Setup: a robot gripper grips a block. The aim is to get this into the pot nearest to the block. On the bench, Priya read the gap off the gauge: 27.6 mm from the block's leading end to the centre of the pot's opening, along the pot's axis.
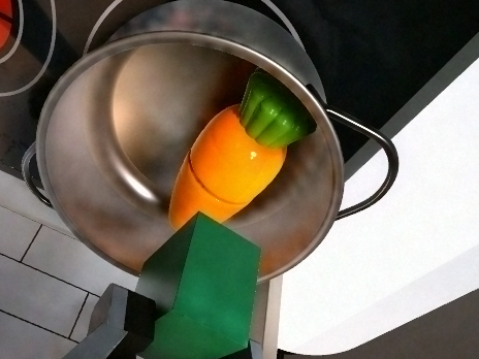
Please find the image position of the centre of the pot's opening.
(177, 198)
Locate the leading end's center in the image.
(198, 256)
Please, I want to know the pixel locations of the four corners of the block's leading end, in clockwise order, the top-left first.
(143, 262), (198, 210), (262, 248), (197, 291)
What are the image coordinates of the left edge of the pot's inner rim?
(42, 162)
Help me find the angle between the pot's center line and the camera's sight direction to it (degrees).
42 degrees
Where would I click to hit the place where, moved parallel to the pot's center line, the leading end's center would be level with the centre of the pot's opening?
(210, 205)
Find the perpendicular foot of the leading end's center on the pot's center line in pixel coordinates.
(162, 248)
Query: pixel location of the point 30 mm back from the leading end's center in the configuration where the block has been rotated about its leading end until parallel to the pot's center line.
(181, 324)
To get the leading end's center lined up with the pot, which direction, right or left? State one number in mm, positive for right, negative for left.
-13.4
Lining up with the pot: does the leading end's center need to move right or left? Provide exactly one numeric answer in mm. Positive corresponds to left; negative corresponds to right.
13.4
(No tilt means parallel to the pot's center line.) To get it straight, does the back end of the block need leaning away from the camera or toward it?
Toward the camera
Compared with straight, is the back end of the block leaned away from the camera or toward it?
Away from the camera
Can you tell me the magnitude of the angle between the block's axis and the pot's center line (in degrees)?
4 degrees
